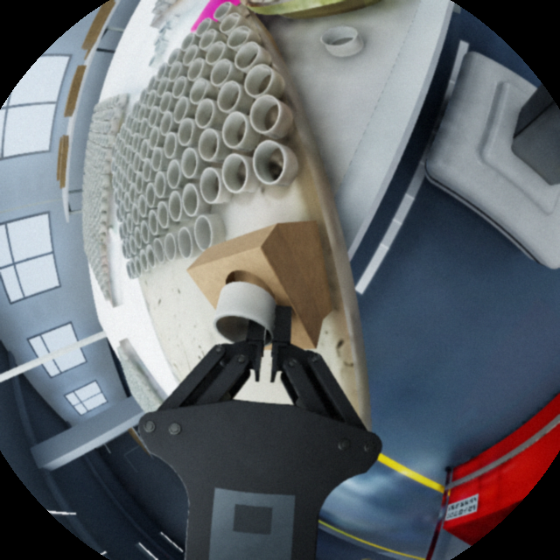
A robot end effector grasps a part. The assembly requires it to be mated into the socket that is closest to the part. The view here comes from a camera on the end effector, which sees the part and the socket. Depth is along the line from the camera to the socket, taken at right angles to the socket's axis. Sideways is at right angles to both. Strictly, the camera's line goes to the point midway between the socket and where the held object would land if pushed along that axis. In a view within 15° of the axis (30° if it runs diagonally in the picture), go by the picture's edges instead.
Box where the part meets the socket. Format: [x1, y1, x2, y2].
[200, 240, 310, 350]
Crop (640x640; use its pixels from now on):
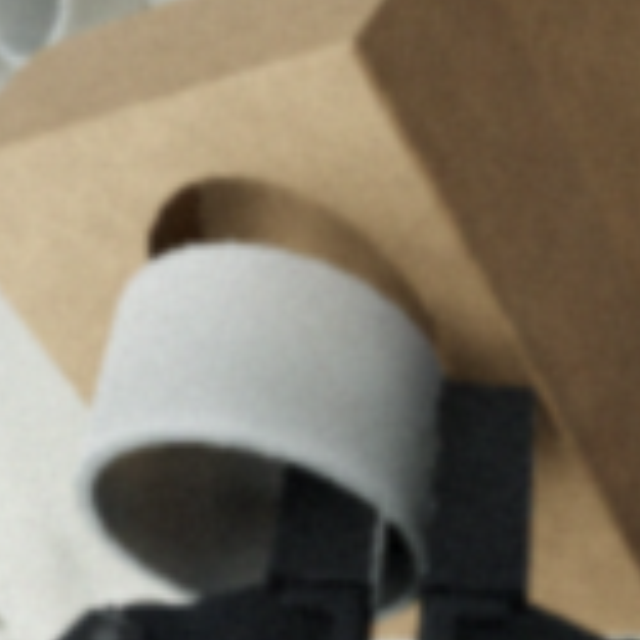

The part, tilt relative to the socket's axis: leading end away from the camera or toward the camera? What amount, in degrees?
toward, 3°

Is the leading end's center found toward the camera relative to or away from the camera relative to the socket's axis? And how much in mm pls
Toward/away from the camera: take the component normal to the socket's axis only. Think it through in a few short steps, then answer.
Leading end at (284, 365), socket at (295, 331)
Gap along the axis ≈ 5.5 mm
Pushed straight in, it lands at (307, 324)
Its miss has a component of 12.0 px toward the camera
Scale that way ≈ 7.0 px/mm
Offset = 12.0 / 7.0 = 1.7 mm
Final answer: toward, 1.7 mm

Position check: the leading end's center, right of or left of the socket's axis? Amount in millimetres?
right, 0.6 mm

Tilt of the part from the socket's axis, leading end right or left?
left

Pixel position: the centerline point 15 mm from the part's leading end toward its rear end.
(261, 513)

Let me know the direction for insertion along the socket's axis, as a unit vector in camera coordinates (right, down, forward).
[0.29, -0.62, 0.73]

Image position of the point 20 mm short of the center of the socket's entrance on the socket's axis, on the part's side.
(205, 491)

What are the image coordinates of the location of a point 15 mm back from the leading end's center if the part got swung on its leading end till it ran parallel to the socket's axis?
(214, 490)
